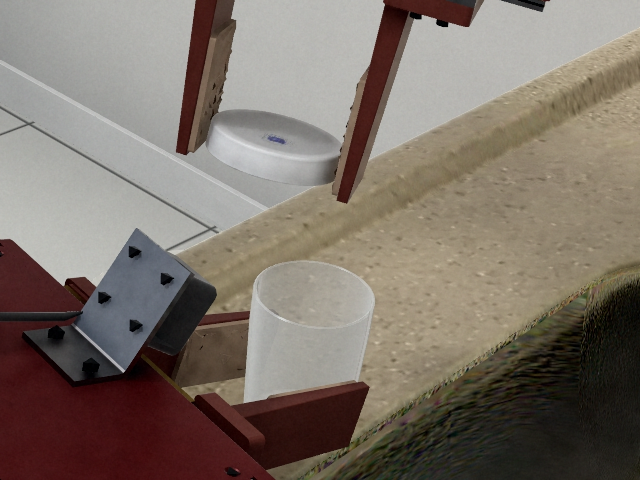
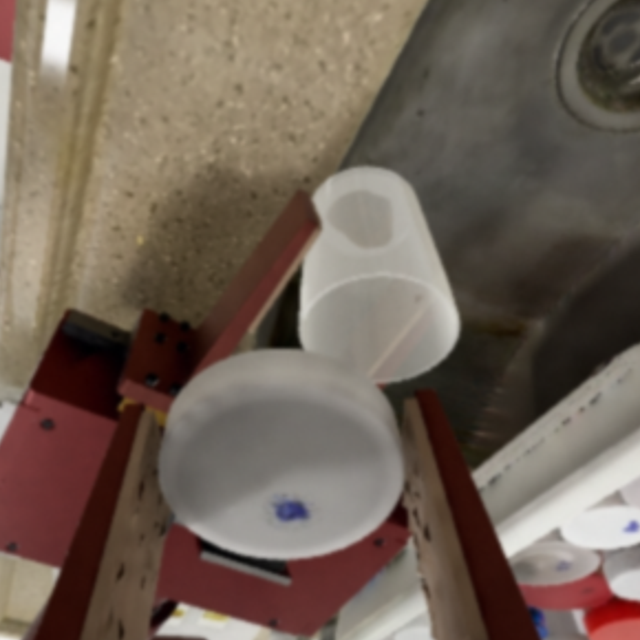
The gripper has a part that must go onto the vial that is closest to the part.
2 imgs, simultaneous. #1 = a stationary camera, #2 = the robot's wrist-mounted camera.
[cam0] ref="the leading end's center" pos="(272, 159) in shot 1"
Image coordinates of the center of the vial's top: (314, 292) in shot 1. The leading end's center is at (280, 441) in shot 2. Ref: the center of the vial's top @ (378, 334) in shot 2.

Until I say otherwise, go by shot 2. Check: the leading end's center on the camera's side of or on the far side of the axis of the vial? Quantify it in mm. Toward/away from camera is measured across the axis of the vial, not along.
camera's side, 11.9 mm
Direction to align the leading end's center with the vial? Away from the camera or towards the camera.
away
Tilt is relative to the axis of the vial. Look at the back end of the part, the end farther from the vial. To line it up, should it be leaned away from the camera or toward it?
Away
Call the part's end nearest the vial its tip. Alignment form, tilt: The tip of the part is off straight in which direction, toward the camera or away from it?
The tip is off straight by 12.2° away from the camera.
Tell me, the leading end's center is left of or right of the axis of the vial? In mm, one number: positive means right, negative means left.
-21.6
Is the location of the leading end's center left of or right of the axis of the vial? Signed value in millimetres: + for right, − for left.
-21.6
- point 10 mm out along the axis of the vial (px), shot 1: (318, 266)
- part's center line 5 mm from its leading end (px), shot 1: (275, 144)
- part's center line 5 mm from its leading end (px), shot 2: (281, 462)
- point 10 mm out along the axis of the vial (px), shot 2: (381, 365)
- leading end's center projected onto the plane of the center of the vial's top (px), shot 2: (288, 301)
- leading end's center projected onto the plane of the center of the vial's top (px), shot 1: (260, 258)
